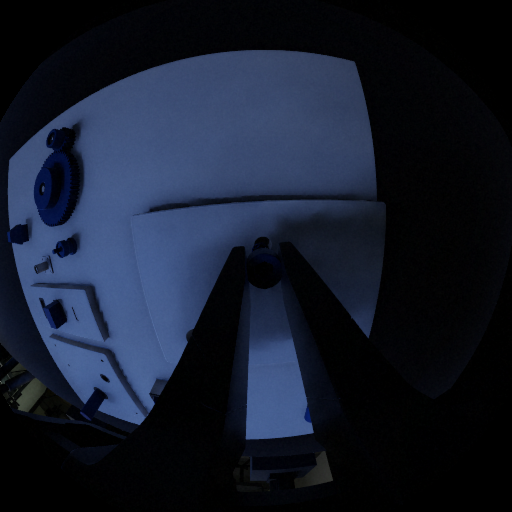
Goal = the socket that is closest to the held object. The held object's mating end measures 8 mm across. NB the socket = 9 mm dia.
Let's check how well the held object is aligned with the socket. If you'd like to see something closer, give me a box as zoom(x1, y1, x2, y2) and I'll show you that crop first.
zoom(200, 190, 300, 290)
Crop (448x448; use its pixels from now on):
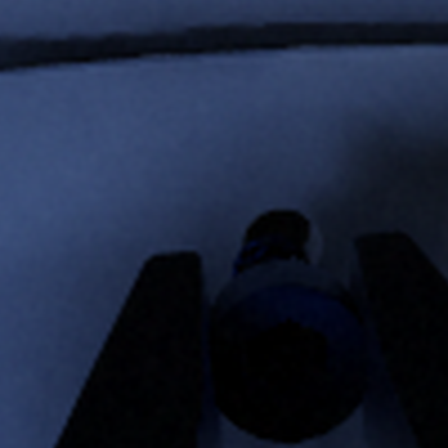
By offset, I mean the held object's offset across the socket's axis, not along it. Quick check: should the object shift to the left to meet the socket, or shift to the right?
It should shift to the right.
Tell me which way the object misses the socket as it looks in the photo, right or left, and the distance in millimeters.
Left, 1.7 millimeters
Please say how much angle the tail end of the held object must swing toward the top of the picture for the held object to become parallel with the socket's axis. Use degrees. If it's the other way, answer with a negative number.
2
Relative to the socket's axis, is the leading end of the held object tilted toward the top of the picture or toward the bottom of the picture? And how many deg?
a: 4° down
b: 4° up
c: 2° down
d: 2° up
d
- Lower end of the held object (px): (271, 270)
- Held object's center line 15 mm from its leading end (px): (279, 313)
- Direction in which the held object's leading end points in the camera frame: [-0.02, -0.28, 0.96]
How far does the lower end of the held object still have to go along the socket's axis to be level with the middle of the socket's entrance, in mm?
Can't tell exactly when looking along the axis: about 5 to 16 mm. A side view would settle it.
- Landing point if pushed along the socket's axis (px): (267, 250)
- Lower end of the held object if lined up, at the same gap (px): (287, 268)
